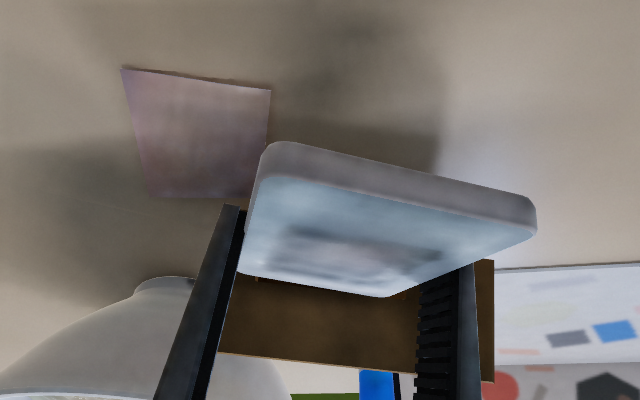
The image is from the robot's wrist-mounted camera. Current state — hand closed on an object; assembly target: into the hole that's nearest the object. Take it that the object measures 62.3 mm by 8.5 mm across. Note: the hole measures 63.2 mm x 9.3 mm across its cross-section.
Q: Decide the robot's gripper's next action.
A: Tilt the object's rear end 7° to the left and 7° toward the bottom of the picture, pivoting on its leading end. Shift the object 9 mm to the right and 1 mm toward the bottom of the picture. Then push it straight in.

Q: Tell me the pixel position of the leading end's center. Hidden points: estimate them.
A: (312, 276)

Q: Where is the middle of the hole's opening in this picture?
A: (332, 279)

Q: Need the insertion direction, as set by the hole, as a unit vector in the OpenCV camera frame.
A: [-0.11, 0.26, 0.96]

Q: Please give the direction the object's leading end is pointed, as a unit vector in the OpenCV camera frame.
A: [-0.24, 0.36, 0.90]

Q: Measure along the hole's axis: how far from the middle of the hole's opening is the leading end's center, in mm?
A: Hard to tell when looking along the axis: probably 1 to 20 mm. A look from the side would settle it.

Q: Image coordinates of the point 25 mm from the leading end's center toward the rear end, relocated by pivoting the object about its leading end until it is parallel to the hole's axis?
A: (319, 270)

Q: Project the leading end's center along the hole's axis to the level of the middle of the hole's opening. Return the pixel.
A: (311, 277)
